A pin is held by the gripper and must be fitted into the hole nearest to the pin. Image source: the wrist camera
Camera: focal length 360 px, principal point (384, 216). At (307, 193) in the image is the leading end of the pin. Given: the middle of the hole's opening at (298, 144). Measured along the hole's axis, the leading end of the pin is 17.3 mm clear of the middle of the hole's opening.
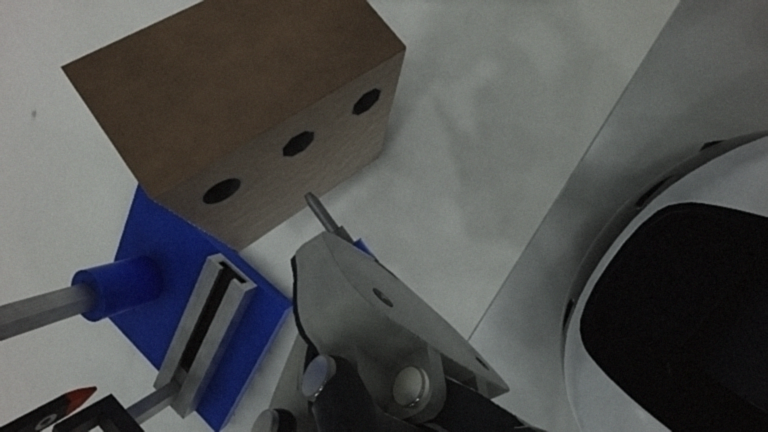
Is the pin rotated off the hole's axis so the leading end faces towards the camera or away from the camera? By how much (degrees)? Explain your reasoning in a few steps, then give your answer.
If it were straight, the pin would be seen about 72° from end-on
It's seen about 82° from end-on
Its tail end leans 82 - 72 = 10° away from the camera, so its leading end points towards the camera
=> towards, 10°
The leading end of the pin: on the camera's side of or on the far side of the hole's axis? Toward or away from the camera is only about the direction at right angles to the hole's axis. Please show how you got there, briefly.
Leading end at (307, 193), hole at (298, 144)
Gap along the axis ≈ 17.3 mm
Pushed straight in, it lands at (277, 153)
Its miss has a component of 4.6 px towards the camera
Scale that way ≈ 1.3 px/mm
Offset = 4.6 / 1.3 = 3.5 mm
=> camera's side
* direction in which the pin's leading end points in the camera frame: [-0.59, -0.81, -0.03]
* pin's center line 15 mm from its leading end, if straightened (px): (334, 229)
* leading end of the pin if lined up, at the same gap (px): (328, 182)
